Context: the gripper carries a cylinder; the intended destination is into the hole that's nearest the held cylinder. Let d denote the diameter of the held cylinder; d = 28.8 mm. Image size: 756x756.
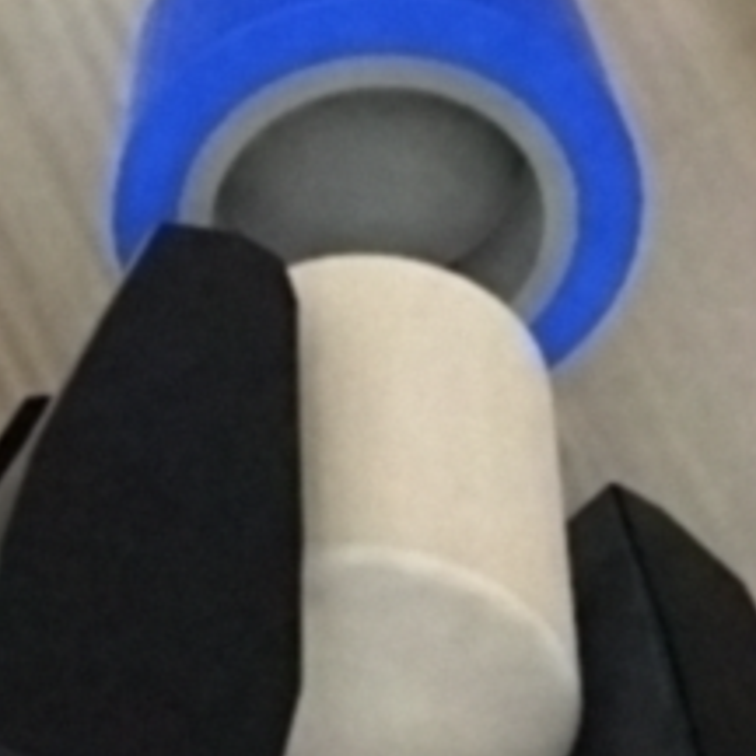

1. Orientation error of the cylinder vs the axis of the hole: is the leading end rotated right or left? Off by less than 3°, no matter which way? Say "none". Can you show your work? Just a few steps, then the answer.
Leading end at (369, 392)
20 mm back along its center line: (360, 593)
If it were straight, that would be at (387, 589)
The difference has a component of 27.6 px left
At about 14.47 px/mm, that's 27.6 / 14.47 = 1.9 mm
Its rear end leans asin(1.9 / 20) = 5° that way, so its leading end points right
Final answer: Right

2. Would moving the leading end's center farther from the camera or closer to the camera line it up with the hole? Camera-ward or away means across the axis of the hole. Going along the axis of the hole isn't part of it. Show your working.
Leading end at (369, 392), hole at (377, 230)
Gap along the axis ≈ 22.8 mm
Pushed straight in, it lands at (354, 226)
Its miss has a component of 6.2 px closer to the camera
Scale that way ≈ 8.78 px/mm
Offset = 6.2 / 8.78 = 0.7 mm
Final answer: Farther

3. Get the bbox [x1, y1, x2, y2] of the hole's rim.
[210, 86, 544, 361]

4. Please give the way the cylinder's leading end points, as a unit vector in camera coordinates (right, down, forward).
[0.08, -0.48, 0.87]

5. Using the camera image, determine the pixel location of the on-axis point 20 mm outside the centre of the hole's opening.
(394, 373)

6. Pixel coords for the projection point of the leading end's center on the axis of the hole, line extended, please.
(396, 396)

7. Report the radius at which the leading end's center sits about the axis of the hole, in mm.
2.3 mm
